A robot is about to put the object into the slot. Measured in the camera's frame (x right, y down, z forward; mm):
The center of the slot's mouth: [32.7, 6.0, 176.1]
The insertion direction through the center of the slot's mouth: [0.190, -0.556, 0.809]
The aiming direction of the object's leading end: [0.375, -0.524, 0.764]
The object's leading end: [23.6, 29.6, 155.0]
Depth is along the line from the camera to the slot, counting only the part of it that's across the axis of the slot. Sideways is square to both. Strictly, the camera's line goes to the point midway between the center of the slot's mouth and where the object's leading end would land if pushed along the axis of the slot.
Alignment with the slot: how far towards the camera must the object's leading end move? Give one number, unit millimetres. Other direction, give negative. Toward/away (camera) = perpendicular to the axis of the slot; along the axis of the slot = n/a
+7
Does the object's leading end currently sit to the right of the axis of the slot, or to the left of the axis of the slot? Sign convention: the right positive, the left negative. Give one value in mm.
-3
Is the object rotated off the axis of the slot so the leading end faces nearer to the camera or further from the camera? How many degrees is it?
0°
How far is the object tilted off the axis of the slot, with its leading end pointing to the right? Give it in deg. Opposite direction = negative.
+11
